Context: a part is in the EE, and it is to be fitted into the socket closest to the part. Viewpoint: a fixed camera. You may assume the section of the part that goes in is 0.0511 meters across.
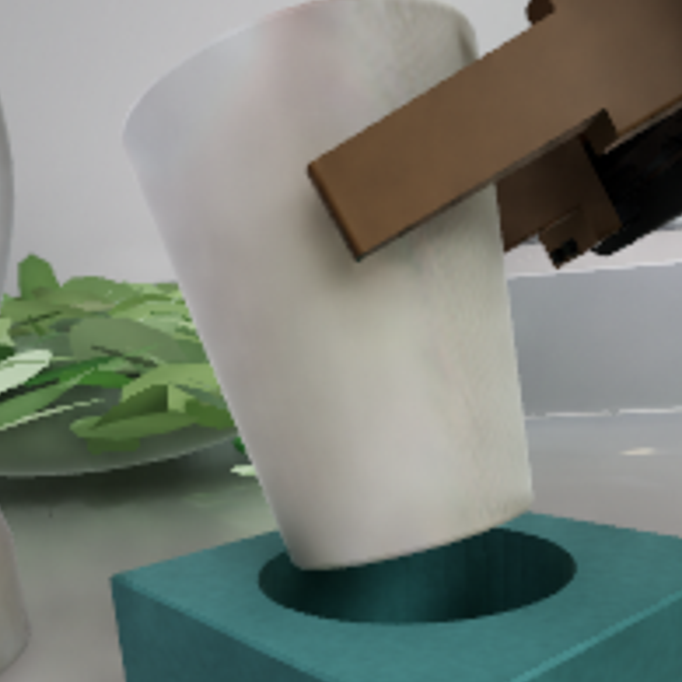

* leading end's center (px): (411, 533)
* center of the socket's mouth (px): (413, 564)
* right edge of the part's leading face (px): (533, 502)
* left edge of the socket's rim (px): (259, 571)
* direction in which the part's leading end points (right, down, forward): [0.27, 0.96, 0.10]
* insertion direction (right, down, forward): [0.08, 0.96, 0.25]
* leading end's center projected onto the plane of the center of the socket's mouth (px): (413, 564)

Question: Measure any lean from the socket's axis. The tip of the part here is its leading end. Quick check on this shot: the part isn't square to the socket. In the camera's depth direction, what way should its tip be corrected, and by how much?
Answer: Away from the camera, 7°

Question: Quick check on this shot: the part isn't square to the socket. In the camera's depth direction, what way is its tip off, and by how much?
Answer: Toward the camera, 7°

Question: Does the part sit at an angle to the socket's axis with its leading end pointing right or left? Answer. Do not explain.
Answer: right

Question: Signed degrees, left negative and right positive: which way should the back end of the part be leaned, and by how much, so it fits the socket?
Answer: +12°
